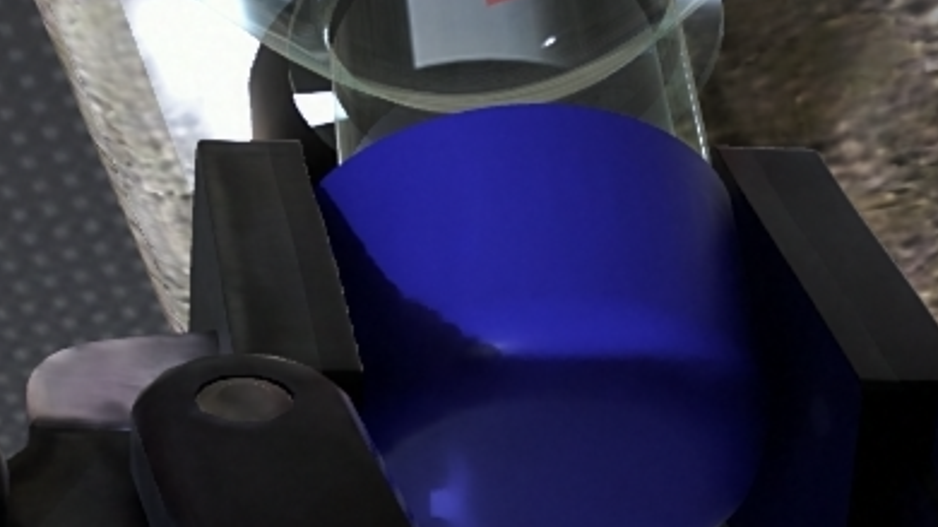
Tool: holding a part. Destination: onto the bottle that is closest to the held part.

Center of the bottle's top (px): (524, 188)
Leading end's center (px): (503, 254)
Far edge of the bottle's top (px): (540, 303)
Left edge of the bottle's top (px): (341, 215)
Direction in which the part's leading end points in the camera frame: [0.00, -0.77, 0.64]
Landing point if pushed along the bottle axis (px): (497, 208)
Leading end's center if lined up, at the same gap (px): (531, 235)
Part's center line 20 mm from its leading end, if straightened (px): (536, 492)
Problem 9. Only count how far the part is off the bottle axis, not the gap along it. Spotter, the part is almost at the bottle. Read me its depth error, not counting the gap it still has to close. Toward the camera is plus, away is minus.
-1.7 mm
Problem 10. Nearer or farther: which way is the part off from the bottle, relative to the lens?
Farther
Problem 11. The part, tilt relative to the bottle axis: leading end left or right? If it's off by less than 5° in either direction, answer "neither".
neither
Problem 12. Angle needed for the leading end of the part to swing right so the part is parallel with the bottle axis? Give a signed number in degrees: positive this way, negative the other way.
0.4
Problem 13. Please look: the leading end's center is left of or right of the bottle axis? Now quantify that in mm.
Left, 2.1 mm
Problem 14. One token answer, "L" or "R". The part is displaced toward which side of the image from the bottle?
L
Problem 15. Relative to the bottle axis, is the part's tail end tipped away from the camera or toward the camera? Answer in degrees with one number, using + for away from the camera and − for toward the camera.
1.0
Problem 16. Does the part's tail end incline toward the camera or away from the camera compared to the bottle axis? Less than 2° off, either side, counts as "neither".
neither
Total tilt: 1.1°
